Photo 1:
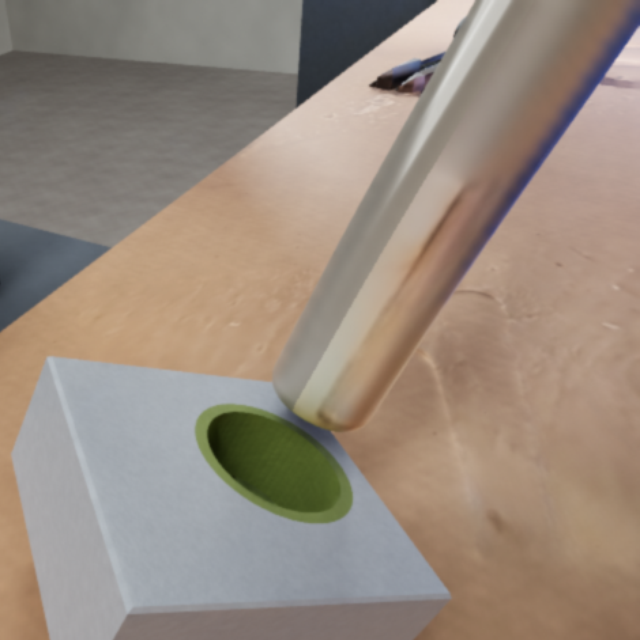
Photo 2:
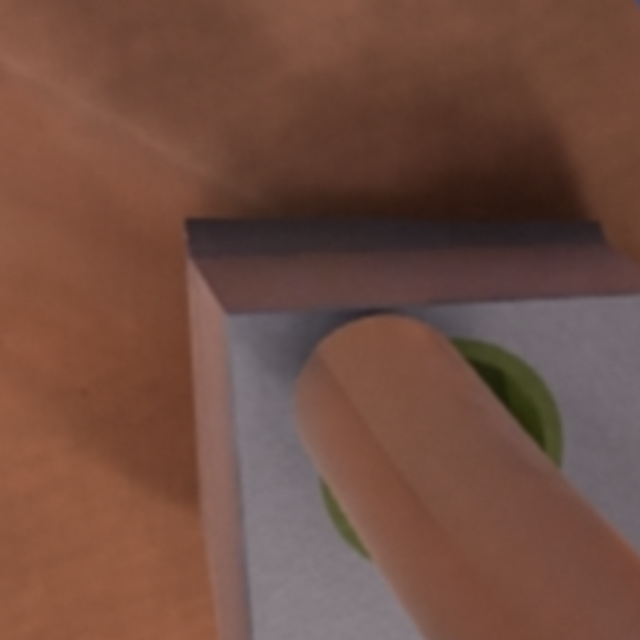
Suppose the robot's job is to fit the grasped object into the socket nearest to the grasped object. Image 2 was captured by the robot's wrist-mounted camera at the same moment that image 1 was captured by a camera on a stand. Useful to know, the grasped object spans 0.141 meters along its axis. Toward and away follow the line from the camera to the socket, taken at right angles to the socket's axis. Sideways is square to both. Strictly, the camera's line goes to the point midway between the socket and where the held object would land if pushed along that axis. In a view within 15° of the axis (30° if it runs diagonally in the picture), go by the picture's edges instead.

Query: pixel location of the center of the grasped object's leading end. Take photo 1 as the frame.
[315, 401]

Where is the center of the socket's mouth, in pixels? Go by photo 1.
[273, 458]

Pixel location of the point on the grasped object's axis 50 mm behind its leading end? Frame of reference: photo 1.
[476, 141]

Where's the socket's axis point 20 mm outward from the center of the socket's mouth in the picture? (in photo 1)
[331, 366]

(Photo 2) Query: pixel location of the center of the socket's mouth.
[445, 460]

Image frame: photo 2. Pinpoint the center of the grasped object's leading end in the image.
[377, 393]

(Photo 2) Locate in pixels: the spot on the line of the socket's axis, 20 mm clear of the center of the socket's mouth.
[493, 520]

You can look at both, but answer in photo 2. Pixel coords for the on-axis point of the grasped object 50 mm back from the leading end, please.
[526, 586]

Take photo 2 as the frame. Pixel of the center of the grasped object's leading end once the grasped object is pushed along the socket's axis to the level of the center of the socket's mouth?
[363, 376]

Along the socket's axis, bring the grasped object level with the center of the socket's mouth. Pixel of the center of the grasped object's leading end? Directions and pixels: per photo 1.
[299, 427]

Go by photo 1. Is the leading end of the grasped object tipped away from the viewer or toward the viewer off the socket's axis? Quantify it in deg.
away, 3.1 degrees

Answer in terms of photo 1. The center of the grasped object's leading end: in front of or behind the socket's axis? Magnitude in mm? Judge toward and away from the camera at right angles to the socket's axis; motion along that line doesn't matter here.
behind, 13.5 mm

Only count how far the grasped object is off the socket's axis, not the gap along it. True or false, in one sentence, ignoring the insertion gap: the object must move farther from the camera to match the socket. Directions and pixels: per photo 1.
False, it must not move farther from the camera.

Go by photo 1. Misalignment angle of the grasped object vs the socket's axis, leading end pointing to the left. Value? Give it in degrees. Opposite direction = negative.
-0.5

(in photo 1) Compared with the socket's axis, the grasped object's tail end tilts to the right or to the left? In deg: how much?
left, 0.5 degrees

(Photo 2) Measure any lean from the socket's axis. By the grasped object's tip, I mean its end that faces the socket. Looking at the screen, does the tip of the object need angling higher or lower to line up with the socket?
Lower

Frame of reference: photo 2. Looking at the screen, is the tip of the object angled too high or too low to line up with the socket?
Too high
